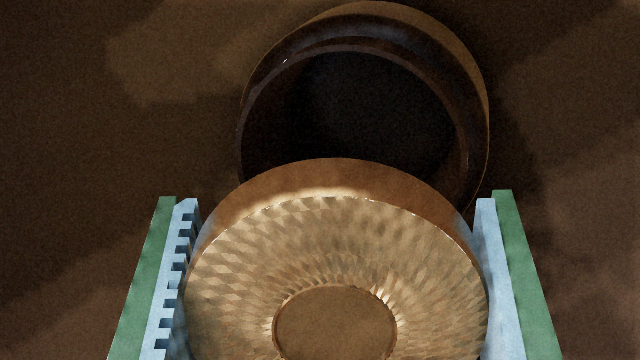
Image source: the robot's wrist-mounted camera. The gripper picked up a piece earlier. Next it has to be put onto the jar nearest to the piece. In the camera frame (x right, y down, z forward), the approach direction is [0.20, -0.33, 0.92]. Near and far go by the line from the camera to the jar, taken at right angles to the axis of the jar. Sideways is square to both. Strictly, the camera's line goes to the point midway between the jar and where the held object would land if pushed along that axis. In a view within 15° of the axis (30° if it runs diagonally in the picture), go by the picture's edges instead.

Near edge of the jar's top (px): (396, 54)
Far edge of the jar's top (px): (304, 258)
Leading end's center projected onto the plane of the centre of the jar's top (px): (347, 253)
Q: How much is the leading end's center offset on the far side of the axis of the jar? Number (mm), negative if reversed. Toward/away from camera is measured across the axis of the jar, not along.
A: 18
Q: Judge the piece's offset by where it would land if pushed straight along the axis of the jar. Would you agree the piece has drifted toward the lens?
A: No
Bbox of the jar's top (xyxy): [235, 43, 468, 269]
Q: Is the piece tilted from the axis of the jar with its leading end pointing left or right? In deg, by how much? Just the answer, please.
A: Left, 13°
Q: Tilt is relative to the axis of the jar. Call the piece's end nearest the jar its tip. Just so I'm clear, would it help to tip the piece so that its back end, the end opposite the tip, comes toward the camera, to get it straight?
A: Yes
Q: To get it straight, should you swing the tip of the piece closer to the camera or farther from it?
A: farther
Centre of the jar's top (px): (347, 162)
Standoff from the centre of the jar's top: 13 mm
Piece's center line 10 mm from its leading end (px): (334, 318)
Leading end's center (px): (335, 283)
